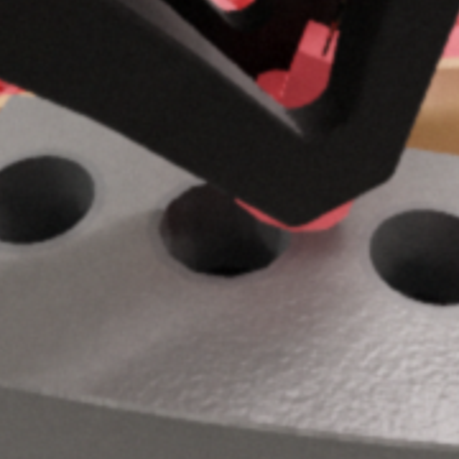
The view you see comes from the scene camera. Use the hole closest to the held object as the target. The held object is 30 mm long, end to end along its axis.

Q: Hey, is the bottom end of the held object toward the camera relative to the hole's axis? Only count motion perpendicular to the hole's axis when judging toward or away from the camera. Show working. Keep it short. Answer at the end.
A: Bottom at (285, 191), hole at (226, 225)
Gap along the axis ≈ 4.1 mm
Pushed straight in, it lands at (283, 213)
Its miss has a component of 13.0 px away from the camera
Scale that way ≈ 5.25 px/mm
Offset = 13.0 / 5.25 = 2.5 mm
Final answer: No
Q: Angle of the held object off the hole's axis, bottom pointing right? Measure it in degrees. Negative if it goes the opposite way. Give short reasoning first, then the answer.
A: Bottom at (285, 191)
10 mm back along its center line: (309, 128)
If it were straight, that would be at (290, 130)
The difference has a component of 19.8 px right
At about 8.02 px/mm, that's 19.8 / 8.02 = 2.5 mm
Its upper end leans asin(2.5 / 10) = 14° that way, so its bottom points left
Final answer: -14
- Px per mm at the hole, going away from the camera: 5.4
